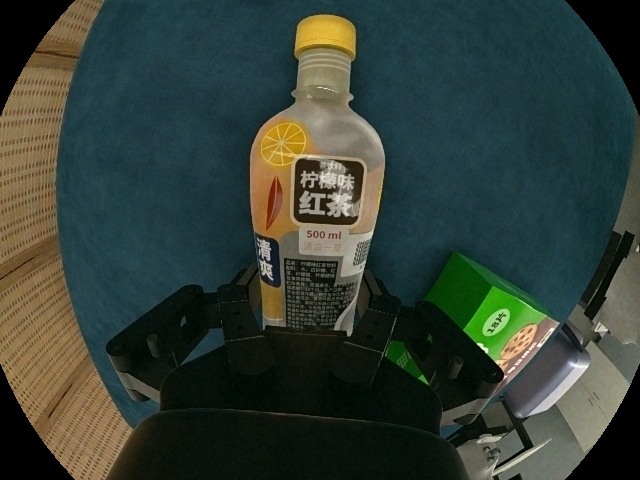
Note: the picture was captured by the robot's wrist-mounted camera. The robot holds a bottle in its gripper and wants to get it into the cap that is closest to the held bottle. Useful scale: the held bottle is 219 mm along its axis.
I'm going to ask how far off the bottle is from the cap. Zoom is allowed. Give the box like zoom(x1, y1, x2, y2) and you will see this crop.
zoom(210, 0, 480, 270)
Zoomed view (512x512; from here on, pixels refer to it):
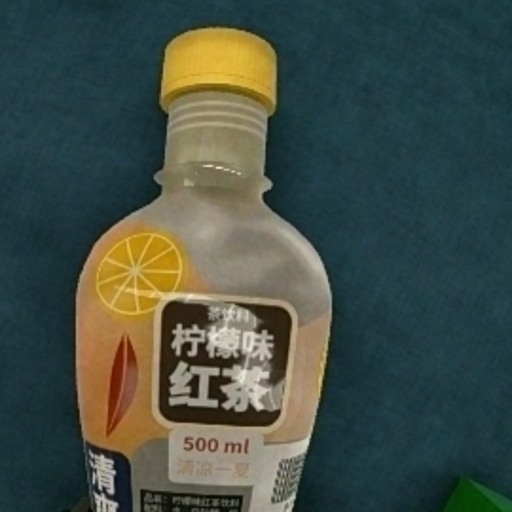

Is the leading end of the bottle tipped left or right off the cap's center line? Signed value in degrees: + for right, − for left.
1.1

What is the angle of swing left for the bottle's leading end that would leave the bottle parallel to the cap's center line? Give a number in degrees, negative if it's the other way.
1.1
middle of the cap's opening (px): (217, 106)
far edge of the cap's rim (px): (216, 123)
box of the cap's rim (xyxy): [168, 86, 267, 123]
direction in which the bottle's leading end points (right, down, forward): [0.07, -0.94, -0.34]
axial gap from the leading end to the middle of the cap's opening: 2.4 mm
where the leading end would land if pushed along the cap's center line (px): (218, 104)
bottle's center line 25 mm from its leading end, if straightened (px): (213, 196)
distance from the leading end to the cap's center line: 1.7 mm
